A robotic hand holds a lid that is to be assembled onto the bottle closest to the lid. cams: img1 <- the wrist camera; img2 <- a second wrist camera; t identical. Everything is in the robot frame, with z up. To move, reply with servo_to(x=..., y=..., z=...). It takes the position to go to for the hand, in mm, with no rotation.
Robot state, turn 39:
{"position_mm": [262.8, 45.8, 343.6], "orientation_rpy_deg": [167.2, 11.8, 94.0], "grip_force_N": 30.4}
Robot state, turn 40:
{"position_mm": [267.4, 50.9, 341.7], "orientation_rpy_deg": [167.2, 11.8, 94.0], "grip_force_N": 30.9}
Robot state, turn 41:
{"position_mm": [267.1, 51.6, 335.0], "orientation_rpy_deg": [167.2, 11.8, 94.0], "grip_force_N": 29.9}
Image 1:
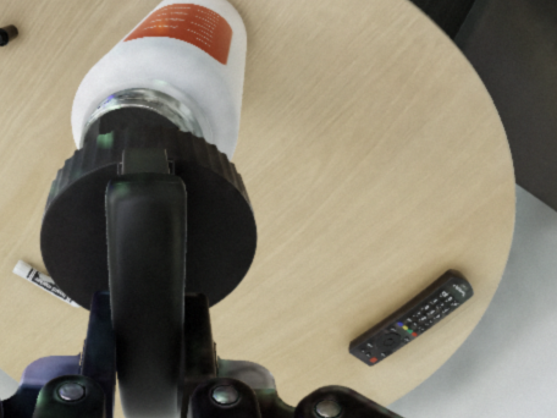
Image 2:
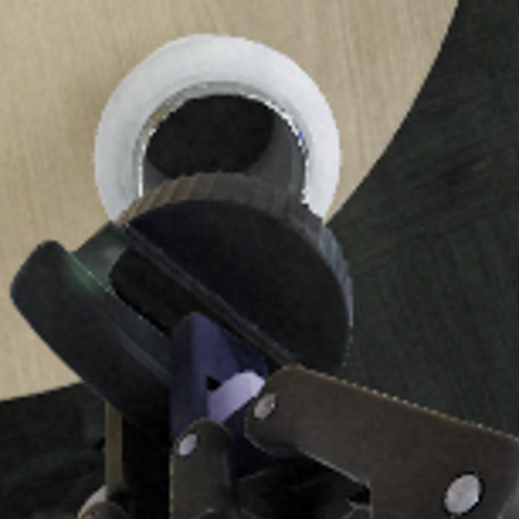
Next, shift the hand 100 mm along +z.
servo_to(x=267.1, y=51.6, z=435.0)
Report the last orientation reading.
[167.2, 11.8, 94.0]
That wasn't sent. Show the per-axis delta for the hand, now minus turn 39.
[4.3, 5.8, -8.6]
